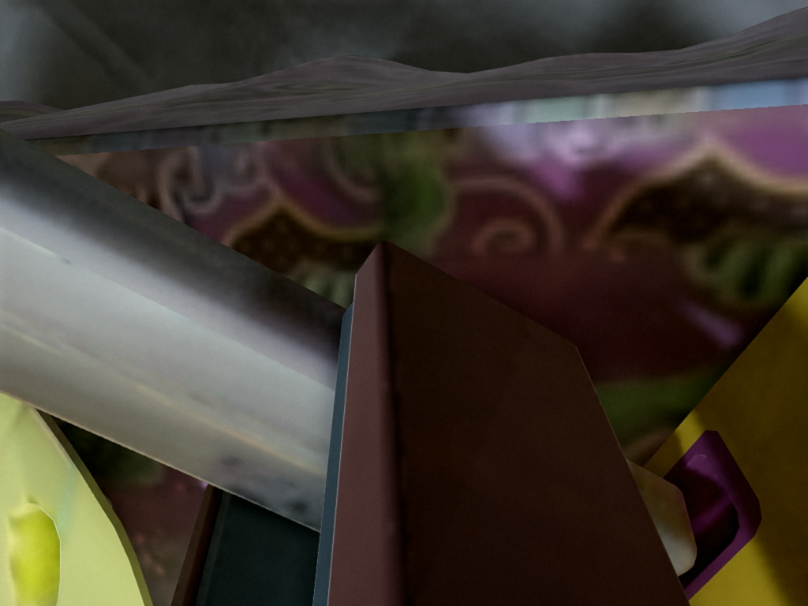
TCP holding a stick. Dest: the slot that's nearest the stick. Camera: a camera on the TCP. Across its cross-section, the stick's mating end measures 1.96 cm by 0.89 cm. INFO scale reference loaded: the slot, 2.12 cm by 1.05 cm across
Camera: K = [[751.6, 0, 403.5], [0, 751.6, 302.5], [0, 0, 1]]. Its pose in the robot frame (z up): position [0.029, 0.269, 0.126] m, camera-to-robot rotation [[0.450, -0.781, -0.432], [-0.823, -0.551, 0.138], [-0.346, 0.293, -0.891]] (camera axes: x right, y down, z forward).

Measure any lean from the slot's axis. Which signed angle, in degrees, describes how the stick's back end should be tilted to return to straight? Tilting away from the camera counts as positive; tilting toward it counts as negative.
+2°

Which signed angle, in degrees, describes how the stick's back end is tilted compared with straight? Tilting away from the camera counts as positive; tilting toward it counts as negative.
-2°

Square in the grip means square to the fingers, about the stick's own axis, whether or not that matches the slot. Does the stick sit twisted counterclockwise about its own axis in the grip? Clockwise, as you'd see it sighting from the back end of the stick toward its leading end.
No

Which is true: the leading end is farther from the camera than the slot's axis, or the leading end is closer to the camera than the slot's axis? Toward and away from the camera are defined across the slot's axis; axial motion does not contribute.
Farther

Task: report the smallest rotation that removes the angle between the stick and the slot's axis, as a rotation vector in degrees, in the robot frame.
[2, -2, 5]

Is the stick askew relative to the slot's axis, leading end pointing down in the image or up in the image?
Down

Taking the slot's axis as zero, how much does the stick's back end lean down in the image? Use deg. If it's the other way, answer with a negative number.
-6

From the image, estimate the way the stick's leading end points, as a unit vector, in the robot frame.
[-0.10, -0.92, -0.38]

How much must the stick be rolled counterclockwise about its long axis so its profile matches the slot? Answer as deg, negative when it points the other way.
9

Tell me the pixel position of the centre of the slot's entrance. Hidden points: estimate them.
x=654, y=556

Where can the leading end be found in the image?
x=631, y=570

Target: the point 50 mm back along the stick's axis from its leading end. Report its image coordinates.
x=177, y=345

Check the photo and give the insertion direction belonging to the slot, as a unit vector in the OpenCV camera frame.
[0.89, 0.38, 0.25]

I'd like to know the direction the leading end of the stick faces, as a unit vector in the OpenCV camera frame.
[0.85, 0.47, 0.25]

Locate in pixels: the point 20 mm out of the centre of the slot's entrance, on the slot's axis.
x=481, y=494

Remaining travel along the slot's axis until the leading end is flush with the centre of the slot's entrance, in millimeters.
1 mm

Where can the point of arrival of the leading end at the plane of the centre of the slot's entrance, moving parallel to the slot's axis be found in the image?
x=638, y=572
